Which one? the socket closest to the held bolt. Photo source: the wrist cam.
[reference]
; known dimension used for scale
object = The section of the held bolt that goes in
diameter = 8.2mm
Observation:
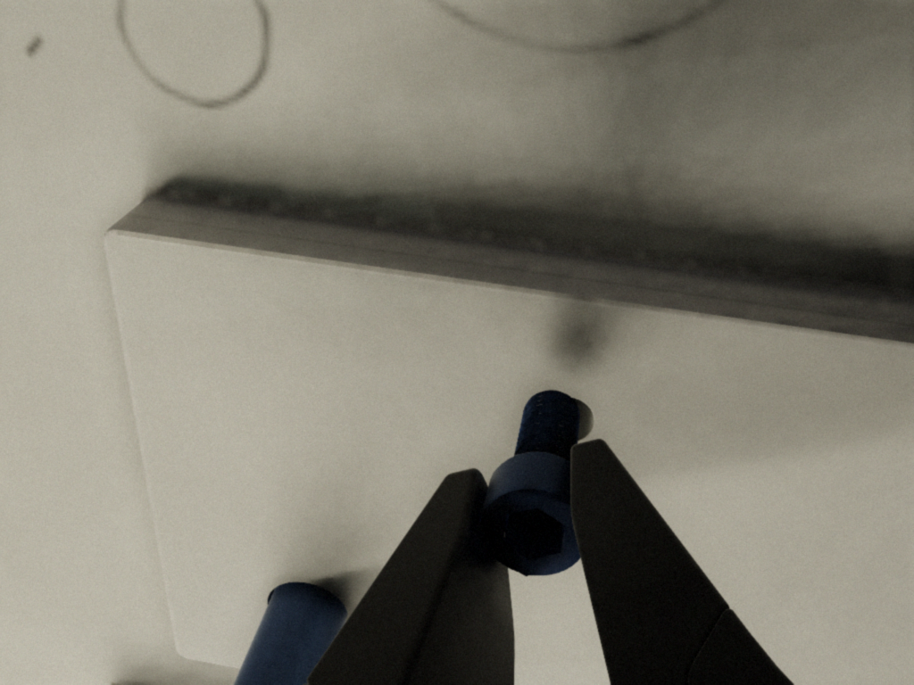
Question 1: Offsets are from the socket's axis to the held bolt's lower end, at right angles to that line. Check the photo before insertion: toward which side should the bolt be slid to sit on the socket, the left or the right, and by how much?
The right, 2.1 mm
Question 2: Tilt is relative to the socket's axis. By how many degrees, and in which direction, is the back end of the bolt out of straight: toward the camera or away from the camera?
7°, toward the camera
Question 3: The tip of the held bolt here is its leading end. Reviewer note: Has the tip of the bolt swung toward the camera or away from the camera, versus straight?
The tip has swung 7° away from the camera.
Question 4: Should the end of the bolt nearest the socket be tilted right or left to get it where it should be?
left
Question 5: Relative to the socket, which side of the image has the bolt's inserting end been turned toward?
Right
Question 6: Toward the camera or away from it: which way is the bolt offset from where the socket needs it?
Toward
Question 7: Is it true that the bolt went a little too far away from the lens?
No
